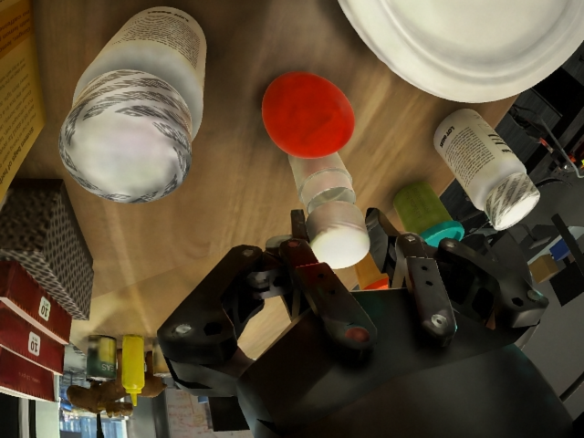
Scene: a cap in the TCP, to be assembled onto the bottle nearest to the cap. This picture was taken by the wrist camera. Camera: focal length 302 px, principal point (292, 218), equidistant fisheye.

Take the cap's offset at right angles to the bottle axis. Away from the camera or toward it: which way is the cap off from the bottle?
away
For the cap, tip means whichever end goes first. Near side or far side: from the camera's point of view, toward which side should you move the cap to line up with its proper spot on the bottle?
Near side
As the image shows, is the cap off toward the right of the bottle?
No
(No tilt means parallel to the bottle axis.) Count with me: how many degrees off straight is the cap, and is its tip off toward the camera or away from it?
12 degrees, away from the camera.
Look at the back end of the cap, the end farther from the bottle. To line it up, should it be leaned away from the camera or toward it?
Away
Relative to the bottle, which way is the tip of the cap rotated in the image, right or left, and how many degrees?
Right, 5 degrees
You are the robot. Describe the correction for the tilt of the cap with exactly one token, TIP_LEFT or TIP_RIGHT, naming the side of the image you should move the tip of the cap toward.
TIP_LEFT
